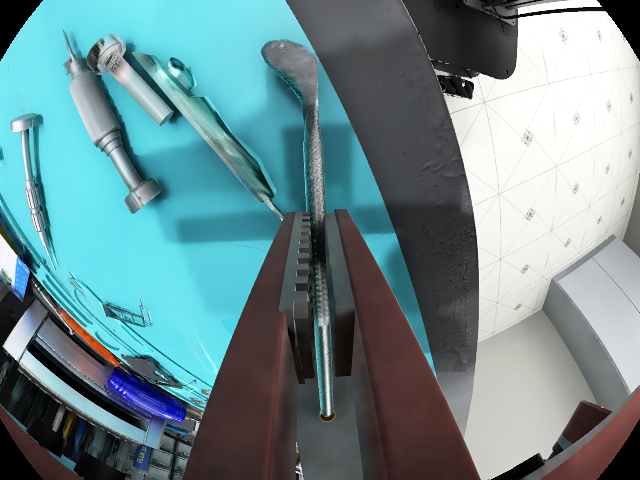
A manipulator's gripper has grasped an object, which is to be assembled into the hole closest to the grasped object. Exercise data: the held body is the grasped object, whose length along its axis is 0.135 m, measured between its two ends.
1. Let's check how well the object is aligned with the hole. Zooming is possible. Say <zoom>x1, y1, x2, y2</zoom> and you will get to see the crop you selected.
<zoom>270, 340, 370, 440</zoom>
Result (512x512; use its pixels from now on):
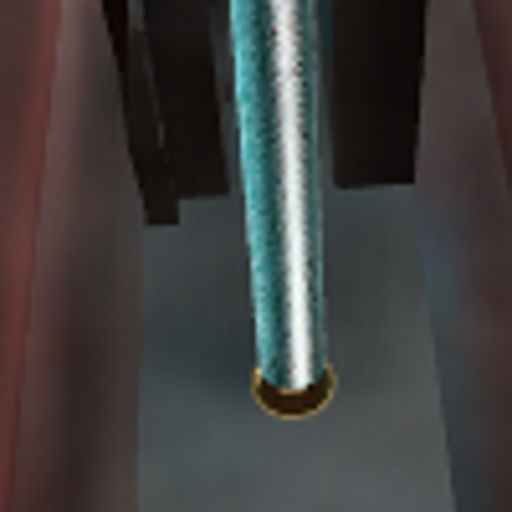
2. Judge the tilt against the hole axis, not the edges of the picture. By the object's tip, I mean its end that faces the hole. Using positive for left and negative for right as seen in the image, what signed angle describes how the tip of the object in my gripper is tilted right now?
-2°
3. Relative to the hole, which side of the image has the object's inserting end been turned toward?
Right
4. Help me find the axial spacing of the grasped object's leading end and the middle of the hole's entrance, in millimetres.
1.3 mm
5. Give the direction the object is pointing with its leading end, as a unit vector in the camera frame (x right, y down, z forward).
[0.05, 0.98, 0.21]
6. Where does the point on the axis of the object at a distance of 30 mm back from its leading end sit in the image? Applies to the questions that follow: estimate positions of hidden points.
[277, 100]
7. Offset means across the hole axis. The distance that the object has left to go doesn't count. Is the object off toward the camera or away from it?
away
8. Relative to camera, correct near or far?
Near
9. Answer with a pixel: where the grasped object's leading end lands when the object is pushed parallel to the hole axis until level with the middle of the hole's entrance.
[292, 373]
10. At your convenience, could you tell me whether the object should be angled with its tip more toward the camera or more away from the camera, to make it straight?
Away
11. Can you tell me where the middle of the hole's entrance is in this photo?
[293, 382]
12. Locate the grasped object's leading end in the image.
[292, 369]
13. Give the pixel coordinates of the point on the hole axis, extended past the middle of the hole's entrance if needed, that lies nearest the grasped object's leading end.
[293, 378]
